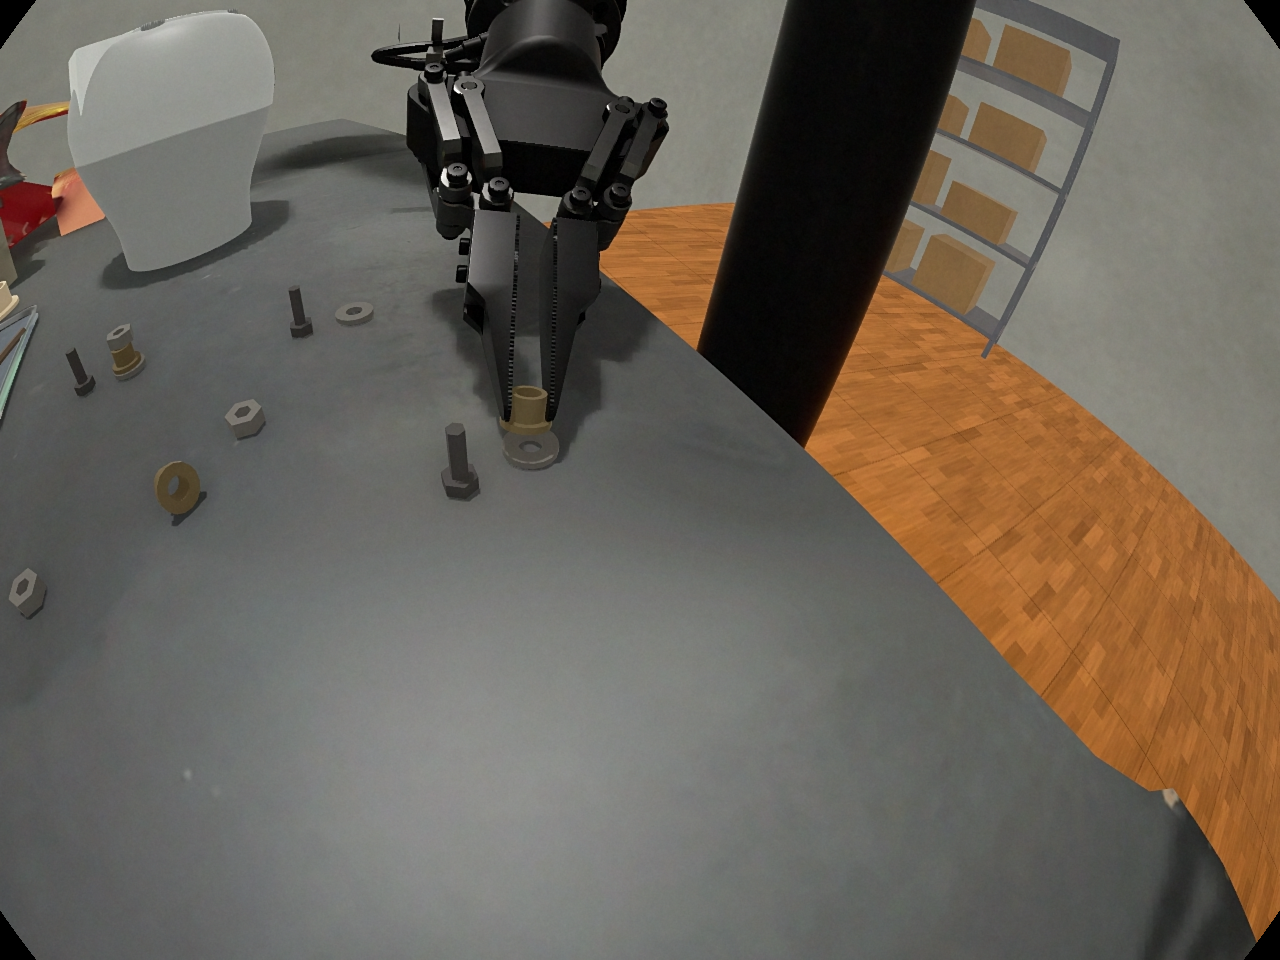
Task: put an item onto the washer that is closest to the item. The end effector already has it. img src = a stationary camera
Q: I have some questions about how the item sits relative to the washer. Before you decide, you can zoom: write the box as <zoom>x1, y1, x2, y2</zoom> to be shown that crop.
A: <zoom>470, 360, 600, 490</zoom>
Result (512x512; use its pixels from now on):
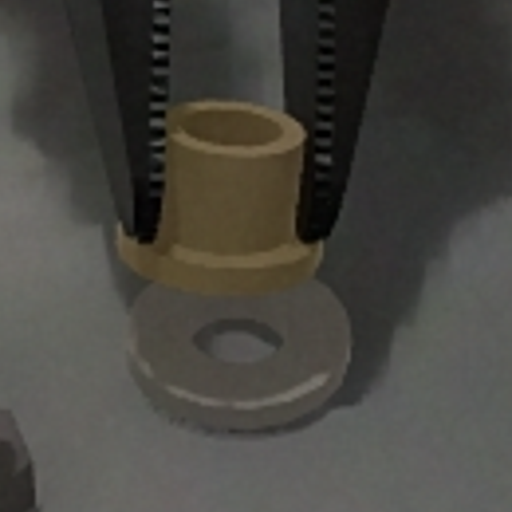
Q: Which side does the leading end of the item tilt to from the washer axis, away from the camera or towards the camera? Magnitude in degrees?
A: 15 degrees towards
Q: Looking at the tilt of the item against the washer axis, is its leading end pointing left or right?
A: left
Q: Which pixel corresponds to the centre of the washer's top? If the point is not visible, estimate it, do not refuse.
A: [238, 329]
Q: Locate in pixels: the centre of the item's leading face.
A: [218, 251]
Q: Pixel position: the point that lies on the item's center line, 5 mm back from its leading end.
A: [225, 183]
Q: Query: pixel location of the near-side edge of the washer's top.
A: [236, 408]
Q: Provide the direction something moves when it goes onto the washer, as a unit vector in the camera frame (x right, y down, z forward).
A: [-0.17, 0.70, 0.70]
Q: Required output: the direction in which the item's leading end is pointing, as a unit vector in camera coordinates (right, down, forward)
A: [-0.18, 0.86, 0.48]
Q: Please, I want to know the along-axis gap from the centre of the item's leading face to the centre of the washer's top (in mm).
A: 7.0
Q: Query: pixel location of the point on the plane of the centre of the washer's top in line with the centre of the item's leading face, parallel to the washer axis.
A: [216, 328]
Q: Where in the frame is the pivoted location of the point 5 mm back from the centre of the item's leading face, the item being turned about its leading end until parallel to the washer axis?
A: [220, 193]
